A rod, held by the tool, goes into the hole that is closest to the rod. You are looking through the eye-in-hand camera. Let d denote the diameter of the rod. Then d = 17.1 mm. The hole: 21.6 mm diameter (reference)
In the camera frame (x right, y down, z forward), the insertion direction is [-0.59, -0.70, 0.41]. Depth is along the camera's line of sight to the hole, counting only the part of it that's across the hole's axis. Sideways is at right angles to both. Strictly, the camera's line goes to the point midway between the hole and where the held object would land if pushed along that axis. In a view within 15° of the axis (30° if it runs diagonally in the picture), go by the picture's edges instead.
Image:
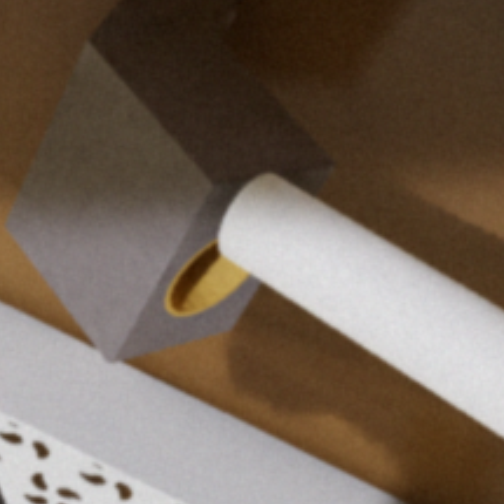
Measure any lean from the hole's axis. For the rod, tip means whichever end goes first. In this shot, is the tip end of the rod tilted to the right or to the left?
It's tilted to the left.
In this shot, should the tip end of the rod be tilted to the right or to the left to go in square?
It should be tilted to the right.
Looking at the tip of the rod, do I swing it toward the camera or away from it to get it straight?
Toward
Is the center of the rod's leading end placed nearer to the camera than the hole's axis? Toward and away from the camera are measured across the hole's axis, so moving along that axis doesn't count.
yes
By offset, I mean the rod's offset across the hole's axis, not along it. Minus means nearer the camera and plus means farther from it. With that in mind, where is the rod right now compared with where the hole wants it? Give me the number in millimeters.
-17.1 mm
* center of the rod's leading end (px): (250, 216)
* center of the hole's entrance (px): (216, 272)
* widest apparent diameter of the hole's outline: 113 px
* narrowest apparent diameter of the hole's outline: 47 px
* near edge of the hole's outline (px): (199, 254)
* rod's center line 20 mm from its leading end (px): (338, 271)
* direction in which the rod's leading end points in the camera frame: [-0.74, -0.49, 0.45]
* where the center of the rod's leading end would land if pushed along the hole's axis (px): (237, 201)
